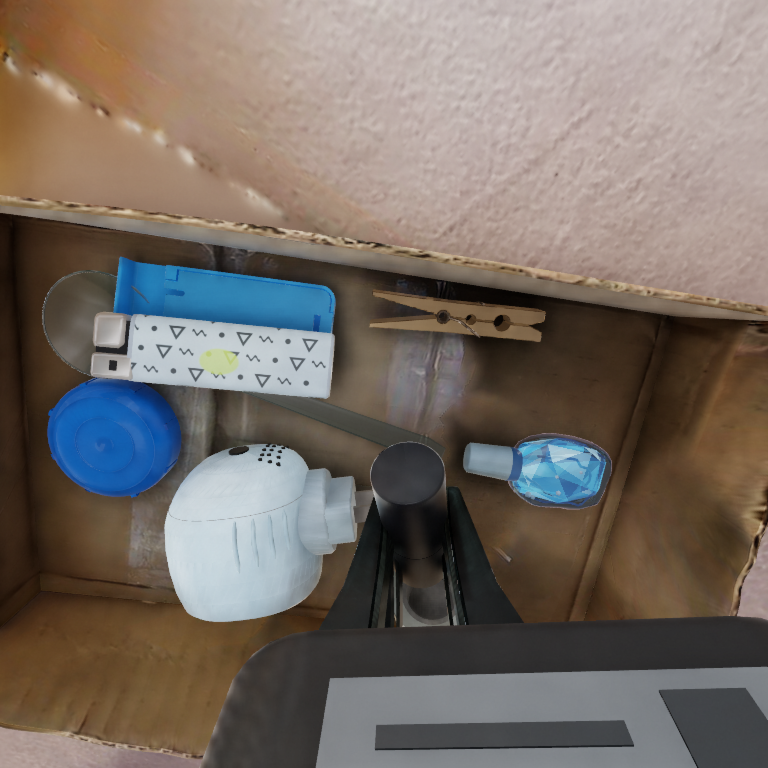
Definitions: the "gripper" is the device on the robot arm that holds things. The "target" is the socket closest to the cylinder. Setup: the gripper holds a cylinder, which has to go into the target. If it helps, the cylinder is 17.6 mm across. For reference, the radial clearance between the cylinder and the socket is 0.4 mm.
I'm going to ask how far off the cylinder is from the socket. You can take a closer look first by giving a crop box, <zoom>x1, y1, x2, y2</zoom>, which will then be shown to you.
<zoom>300, 450, 540, 690</zoom>
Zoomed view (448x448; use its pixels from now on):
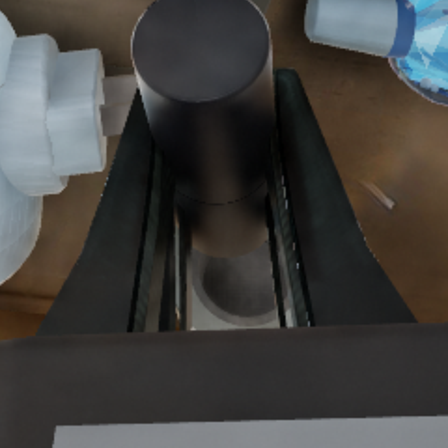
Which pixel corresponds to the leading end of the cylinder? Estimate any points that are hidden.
[225, 205]
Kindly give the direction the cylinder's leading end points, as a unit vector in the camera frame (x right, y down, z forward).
[0.12, 0.68, 0.73]
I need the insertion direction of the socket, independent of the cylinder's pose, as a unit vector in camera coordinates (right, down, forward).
[0.12, 0.68, 0.72]
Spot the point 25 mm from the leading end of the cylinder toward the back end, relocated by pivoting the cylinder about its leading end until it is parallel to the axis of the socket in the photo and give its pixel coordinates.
[215, 134]
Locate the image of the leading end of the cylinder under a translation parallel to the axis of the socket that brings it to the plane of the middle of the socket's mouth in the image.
[235, 272]
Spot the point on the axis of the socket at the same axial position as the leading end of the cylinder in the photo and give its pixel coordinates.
[238, 198]
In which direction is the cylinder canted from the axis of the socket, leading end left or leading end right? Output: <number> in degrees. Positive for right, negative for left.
0.2
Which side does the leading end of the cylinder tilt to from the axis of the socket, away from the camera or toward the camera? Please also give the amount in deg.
Away, 0.6°
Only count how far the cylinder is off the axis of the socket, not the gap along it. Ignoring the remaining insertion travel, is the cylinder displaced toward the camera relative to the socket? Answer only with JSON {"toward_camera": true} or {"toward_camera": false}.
{"toward_camera": true}
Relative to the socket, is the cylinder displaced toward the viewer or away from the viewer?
Toward the viewer
